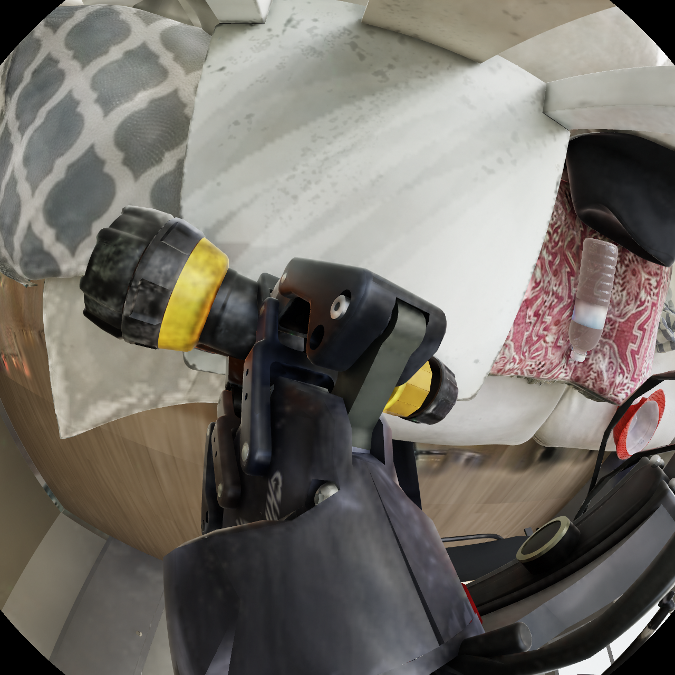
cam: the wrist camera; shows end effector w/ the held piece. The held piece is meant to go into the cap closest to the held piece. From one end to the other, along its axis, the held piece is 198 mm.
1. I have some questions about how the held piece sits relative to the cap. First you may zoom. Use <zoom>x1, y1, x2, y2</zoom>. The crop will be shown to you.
<zoom>150, 160, 510, 520</zoom>
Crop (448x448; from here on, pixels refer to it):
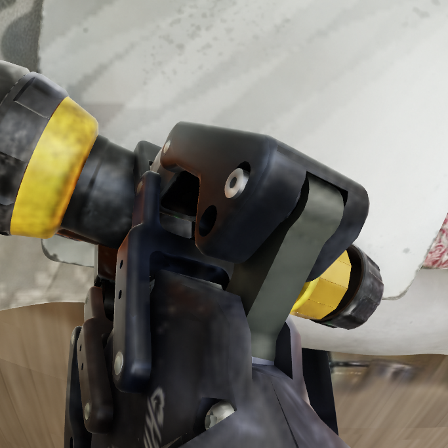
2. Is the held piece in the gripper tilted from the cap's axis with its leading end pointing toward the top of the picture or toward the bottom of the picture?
Up
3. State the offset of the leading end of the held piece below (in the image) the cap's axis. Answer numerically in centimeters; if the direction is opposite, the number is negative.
0.25
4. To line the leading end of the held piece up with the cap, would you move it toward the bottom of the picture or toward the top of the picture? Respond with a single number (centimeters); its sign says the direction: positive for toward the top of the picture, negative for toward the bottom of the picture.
0.25
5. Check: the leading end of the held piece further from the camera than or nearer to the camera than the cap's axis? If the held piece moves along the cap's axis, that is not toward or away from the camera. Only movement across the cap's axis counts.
Nearer
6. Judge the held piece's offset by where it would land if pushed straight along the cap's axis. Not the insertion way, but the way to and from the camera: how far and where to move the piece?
8.4 mm farther from the camera
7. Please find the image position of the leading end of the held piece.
[320, 279]
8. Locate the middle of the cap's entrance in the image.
[329, 280]
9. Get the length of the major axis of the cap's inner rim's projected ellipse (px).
79
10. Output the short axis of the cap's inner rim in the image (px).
52
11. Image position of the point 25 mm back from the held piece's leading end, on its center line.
[285, 266]
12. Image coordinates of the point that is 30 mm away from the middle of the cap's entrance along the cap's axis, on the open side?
[294, 259]
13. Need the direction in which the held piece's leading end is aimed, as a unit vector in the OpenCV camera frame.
[0.84, 0.36, 0.41]
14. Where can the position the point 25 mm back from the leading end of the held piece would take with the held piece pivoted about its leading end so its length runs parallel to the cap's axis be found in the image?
[288, 260]
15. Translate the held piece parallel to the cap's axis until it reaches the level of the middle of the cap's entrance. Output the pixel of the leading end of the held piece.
[335, 289]
